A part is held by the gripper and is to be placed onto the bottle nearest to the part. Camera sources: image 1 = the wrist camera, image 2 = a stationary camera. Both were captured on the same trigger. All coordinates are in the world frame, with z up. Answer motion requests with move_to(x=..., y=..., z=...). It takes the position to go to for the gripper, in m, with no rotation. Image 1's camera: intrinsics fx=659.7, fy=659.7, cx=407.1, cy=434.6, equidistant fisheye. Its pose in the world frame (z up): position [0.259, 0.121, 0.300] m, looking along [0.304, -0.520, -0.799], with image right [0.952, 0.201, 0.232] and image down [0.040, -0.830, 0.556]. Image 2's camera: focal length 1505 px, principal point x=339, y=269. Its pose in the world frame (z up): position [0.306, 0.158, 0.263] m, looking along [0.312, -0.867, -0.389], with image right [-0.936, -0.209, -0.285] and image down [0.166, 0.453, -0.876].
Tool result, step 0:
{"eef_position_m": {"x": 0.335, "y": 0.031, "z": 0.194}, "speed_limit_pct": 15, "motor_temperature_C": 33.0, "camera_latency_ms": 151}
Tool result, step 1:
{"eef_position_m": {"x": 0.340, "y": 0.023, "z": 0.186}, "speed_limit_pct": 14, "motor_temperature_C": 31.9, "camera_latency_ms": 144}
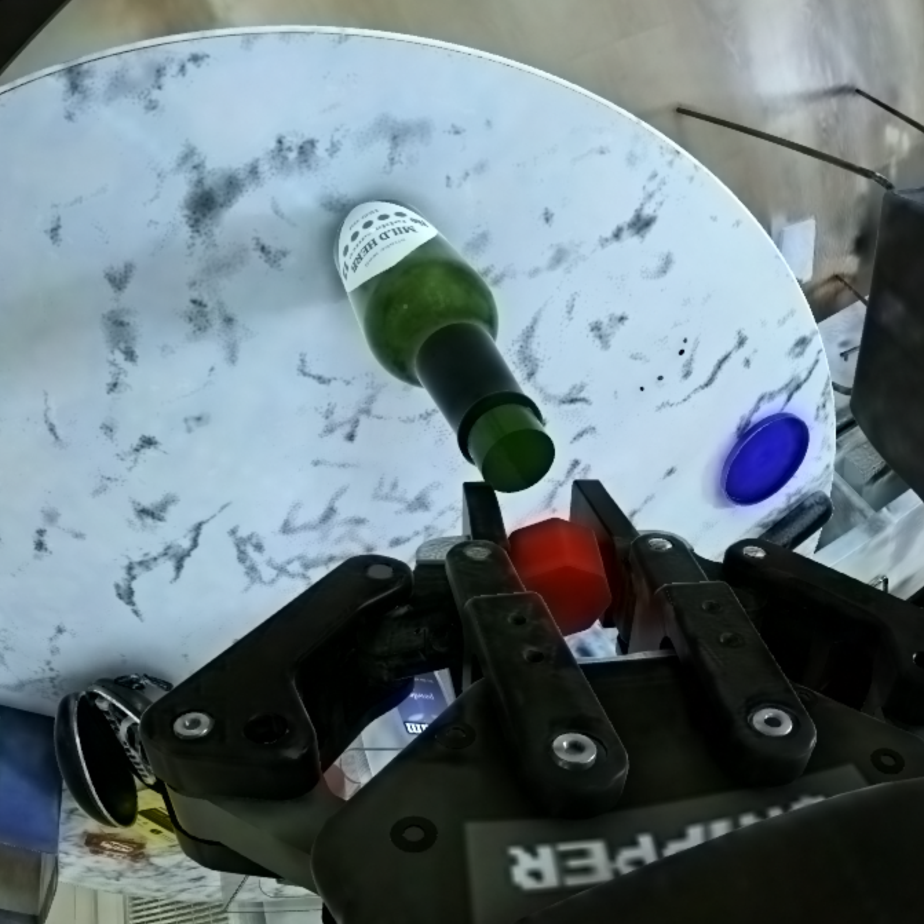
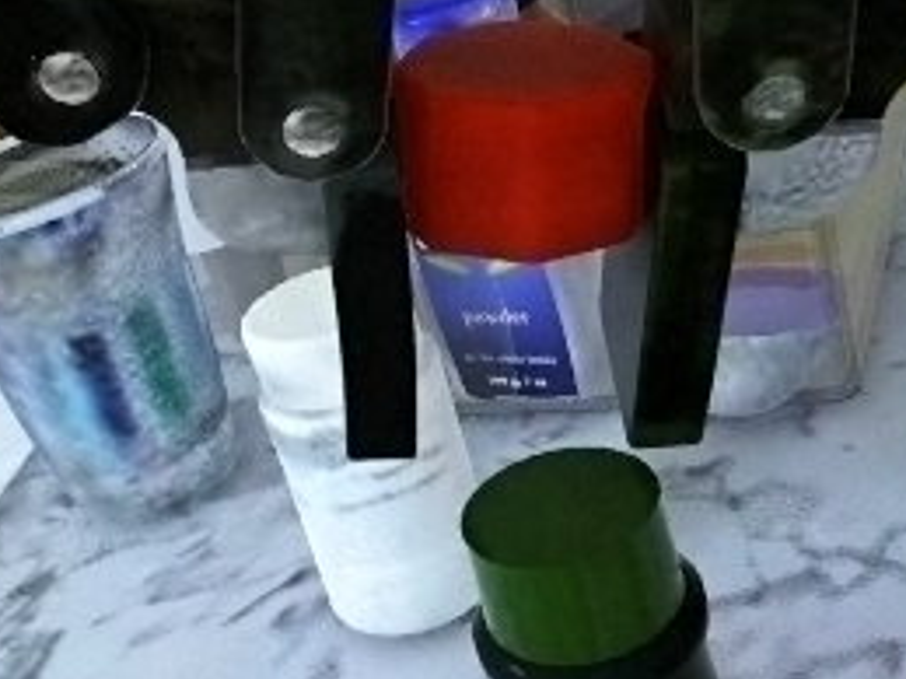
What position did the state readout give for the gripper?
{"x": 0.340, "y": 0.023, "z": 0.186}

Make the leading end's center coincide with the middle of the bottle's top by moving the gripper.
move_to(x=0.343, y=0.028, z=0.156)

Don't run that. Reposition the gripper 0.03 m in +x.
move_to(x=0.370, y=0.023, z=0.186)
